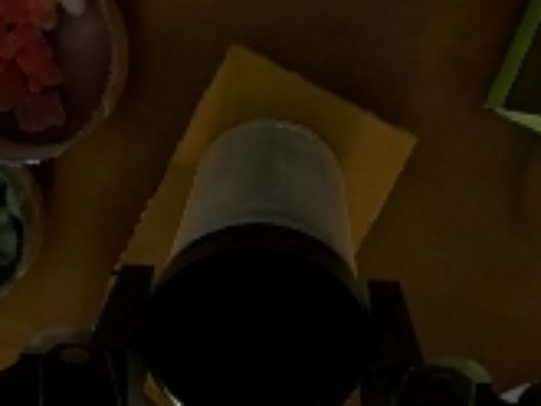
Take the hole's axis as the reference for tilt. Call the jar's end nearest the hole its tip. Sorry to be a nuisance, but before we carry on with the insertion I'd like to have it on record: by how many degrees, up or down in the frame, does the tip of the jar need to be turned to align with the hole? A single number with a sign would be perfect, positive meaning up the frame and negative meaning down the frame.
-11°
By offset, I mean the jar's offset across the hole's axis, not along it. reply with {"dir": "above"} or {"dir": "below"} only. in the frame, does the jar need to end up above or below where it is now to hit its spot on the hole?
{"dir": "below"}
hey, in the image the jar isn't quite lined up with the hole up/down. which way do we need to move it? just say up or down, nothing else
down
